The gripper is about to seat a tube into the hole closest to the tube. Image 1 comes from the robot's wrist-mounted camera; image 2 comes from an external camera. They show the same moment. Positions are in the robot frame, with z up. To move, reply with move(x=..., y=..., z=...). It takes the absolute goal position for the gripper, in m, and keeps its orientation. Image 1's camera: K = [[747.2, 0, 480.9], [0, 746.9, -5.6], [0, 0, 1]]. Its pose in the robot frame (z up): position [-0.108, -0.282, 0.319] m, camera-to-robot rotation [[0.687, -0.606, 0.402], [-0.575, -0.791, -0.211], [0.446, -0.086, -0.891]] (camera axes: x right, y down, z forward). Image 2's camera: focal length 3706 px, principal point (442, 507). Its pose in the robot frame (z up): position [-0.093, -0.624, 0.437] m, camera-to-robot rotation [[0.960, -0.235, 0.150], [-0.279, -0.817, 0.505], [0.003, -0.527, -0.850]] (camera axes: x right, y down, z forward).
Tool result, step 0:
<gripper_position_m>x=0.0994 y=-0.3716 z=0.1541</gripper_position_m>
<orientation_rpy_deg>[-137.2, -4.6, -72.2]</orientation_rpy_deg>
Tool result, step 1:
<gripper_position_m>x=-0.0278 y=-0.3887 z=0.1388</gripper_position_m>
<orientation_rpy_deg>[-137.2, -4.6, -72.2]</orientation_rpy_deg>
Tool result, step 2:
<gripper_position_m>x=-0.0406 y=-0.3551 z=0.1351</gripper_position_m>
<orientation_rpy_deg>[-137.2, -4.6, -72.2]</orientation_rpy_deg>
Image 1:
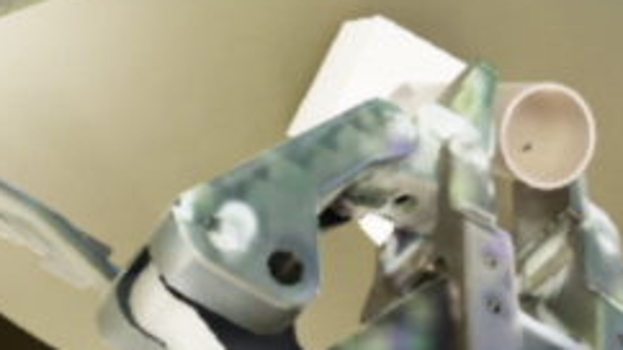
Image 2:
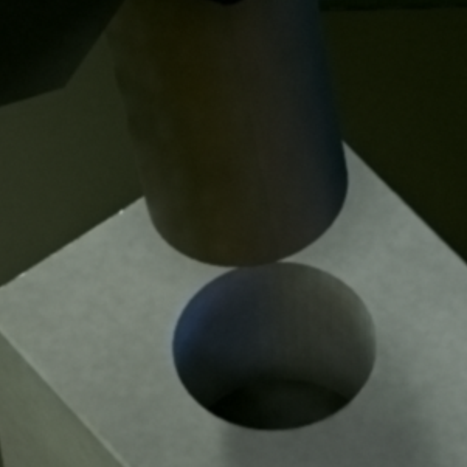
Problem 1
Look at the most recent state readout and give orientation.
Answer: [-137.2, -4.6, -72.2]

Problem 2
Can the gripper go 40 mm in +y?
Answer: move(x=-0.0406, y=-0.3151, z=0.1351)
